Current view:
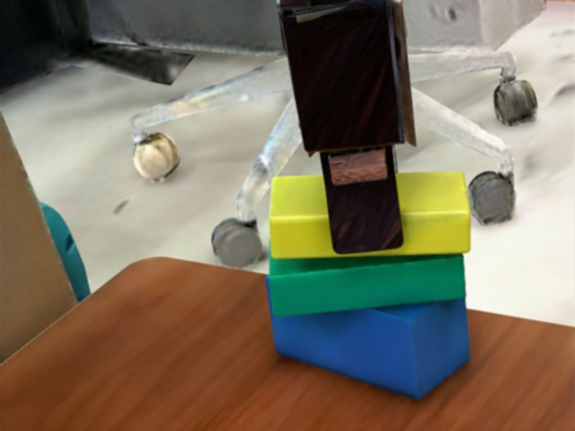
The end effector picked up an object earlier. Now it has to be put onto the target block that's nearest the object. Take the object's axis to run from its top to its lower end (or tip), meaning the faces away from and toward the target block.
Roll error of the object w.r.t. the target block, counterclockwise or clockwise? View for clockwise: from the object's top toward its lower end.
clockwise
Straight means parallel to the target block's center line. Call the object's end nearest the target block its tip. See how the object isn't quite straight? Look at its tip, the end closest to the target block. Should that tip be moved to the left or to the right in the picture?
Right
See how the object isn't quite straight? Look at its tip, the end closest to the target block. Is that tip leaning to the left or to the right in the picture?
Left
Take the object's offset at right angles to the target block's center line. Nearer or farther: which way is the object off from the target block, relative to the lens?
Nearer
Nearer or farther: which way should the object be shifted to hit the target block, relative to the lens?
Farther
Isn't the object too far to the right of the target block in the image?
Yes
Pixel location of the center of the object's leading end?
[369, 235]
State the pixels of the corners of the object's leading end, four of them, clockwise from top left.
[274, 217], [464, 212], [471, 255], [271, 261]
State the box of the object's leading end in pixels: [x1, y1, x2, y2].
[271, 212, 471, 261]
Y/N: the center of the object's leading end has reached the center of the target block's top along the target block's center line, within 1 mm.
no
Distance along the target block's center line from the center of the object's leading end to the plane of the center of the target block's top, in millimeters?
6 mm
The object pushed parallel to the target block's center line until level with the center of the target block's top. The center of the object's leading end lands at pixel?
[371, 252]
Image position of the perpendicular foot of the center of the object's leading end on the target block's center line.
[362, 230]
